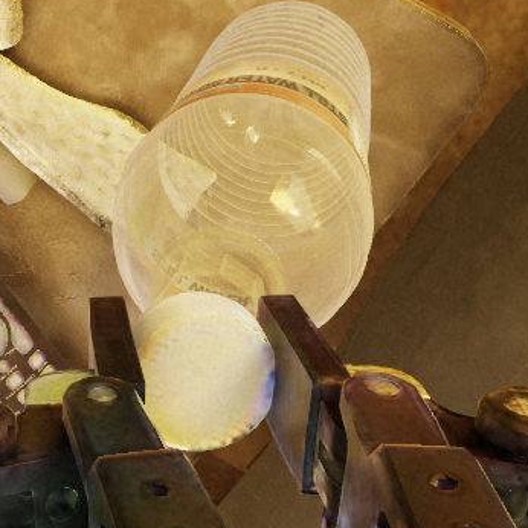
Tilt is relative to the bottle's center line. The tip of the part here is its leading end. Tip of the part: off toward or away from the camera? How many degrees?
Away, 13°

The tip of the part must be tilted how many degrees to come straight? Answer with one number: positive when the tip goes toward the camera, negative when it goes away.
+13°

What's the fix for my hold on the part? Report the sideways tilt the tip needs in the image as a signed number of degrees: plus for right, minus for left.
17°

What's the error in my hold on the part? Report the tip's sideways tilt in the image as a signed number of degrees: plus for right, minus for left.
-17°
